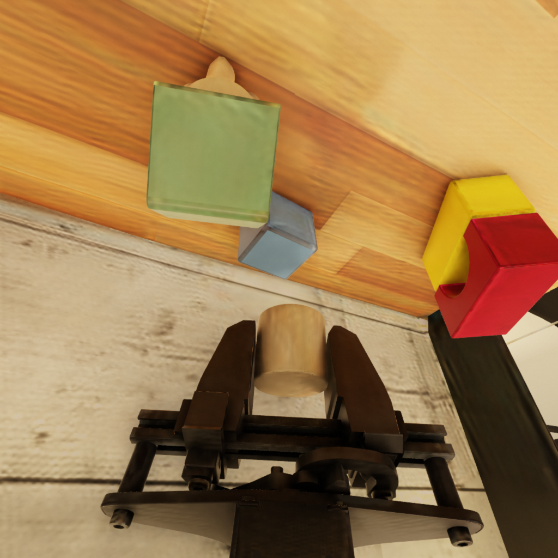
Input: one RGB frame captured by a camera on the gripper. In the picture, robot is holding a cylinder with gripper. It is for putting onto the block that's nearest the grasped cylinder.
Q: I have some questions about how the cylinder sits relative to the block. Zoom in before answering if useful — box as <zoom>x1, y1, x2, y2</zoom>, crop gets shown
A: <zoom>160, 210, 400, 450</zoom>
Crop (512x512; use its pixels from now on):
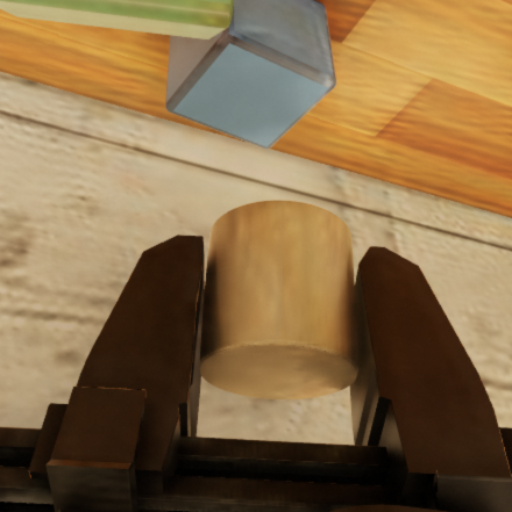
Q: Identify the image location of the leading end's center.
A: (280, 237)
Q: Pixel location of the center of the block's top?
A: (249, 99)
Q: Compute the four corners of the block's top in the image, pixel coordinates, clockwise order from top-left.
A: (225, 34), (339, 84), (269, 152), (163, 113)
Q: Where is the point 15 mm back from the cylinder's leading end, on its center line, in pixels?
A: (279, 304)
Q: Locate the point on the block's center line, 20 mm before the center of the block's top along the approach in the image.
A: (252, 168)
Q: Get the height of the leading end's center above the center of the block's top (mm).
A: 34
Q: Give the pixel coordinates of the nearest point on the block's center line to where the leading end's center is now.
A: (254, 224)
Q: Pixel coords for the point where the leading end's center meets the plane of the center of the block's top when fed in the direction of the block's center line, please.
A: (272, 113)
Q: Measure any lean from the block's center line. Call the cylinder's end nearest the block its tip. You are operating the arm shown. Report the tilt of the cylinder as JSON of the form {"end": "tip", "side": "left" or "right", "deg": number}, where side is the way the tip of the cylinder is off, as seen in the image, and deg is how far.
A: {"end": "tip", "side": "right", "deg": 4}
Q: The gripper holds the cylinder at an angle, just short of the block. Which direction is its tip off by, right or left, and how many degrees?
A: Right, 4 degrees
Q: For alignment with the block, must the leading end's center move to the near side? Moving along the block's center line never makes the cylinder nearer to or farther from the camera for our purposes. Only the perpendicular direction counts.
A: yes
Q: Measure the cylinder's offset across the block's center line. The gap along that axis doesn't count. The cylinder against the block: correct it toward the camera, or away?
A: toward the camera
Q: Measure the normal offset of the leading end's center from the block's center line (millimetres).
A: 8
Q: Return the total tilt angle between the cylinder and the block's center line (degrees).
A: 4
